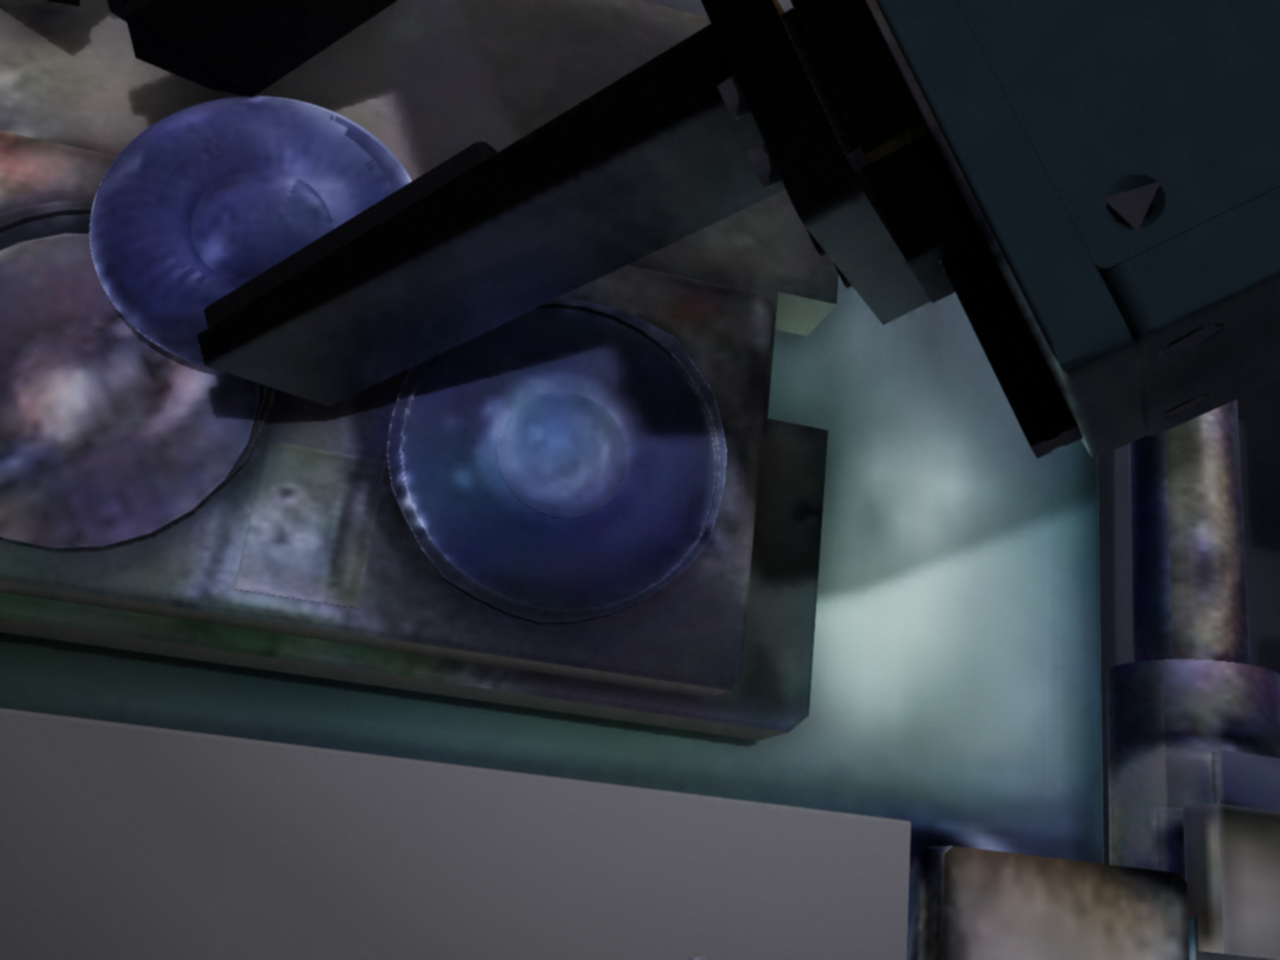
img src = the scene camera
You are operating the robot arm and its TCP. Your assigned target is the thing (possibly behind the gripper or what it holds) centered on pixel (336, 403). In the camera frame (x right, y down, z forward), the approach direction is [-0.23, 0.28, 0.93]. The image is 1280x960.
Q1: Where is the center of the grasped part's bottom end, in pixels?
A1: (262, 229)
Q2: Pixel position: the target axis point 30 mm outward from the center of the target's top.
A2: (337, 317)
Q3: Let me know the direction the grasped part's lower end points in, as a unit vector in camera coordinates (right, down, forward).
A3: [-0.19, 0.37, 0.91]
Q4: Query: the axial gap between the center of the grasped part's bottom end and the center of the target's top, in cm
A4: 0.41
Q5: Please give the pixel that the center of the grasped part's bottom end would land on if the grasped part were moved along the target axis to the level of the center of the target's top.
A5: (264, 243)
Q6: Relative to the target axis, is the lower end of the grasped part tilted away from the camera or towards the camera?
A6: towards
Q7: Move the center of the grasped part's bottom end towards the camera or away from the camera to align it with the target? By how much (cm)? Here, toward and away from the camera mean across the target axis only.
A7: 2.49 cm towards
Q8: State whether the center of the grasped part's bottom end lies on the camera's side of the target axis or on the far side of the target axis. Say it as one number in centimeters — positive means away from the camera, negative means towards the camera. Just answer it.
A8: 2.49
